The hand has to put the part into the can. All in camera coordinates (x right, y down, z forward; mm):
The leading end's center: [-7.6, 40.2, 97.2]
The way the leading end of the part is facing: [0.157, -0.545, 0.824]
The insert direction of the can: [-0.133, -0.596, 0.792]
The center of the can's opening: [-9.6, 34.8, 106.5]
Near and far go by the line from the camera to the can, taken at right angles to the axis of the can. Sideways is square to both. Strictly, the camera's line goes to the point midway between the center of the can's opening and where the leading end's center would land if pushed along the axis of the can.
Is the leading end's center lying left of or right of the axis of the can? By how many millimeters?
Right, 0.6 mm

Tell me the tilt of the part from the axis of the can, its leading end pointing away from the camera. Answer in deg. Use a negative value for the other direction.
3.5

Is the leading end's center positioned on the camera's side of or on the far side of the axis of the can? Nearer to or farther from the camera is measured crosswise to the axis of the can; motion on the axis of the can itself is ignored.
Camera's side

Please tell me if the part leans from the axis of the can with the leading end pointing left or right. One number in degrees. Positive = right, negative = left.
16.7
